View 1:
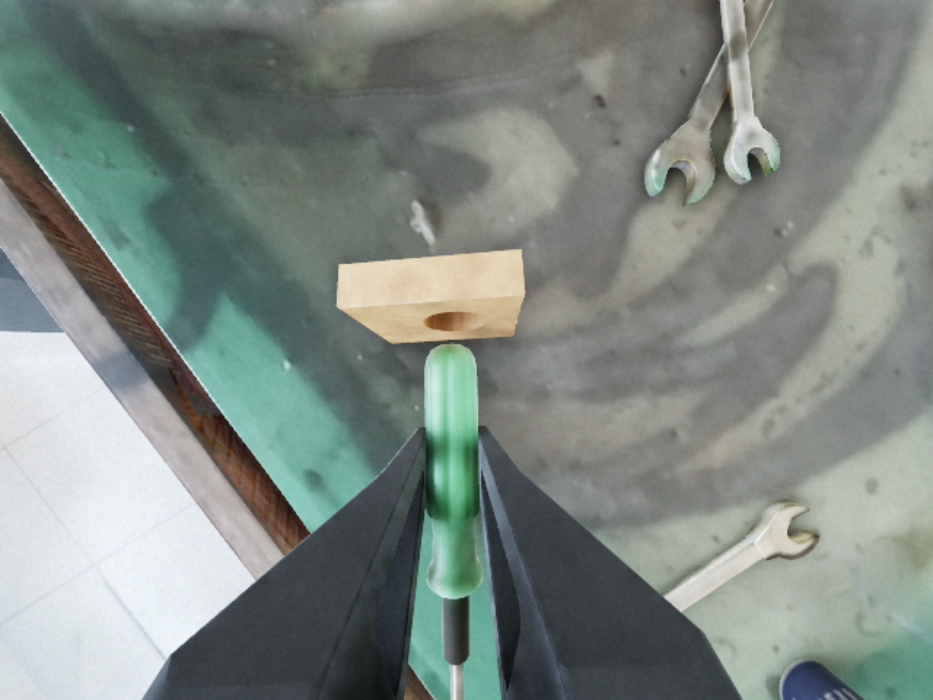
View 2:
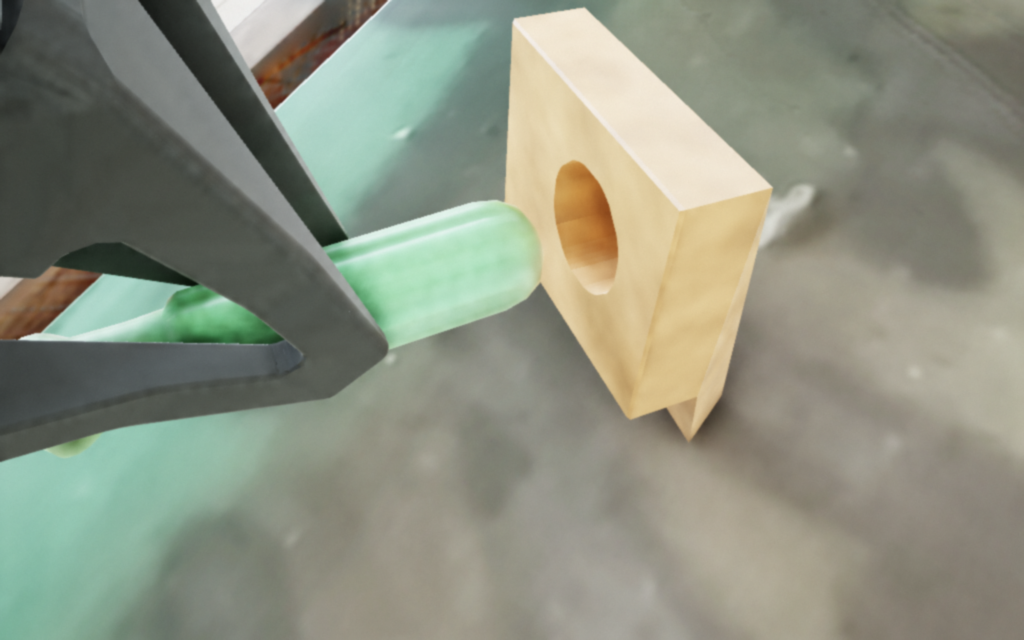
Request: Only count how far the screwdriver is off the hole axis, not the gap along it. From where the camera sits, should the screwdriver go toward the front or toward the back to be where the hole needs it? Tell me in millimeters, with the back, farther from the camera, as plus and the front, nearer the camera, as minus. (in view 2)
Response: -3.4 mm
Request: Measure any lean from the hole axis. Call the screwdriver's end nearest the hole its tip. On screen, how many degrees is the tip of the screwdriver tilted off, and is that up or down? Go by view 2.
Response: 3.3°, up
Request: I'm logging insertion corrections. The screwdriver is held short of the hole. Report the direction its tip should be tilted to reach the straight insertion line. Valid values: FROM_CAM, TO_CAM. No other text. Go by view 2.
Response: FROM_CAM
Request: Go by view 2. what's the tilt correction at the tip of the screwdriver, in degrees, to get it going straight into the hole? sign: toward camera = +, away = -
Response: -5.1°
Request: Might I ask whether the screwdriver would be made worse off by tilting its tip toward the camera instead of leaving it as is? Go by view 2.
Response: Yes
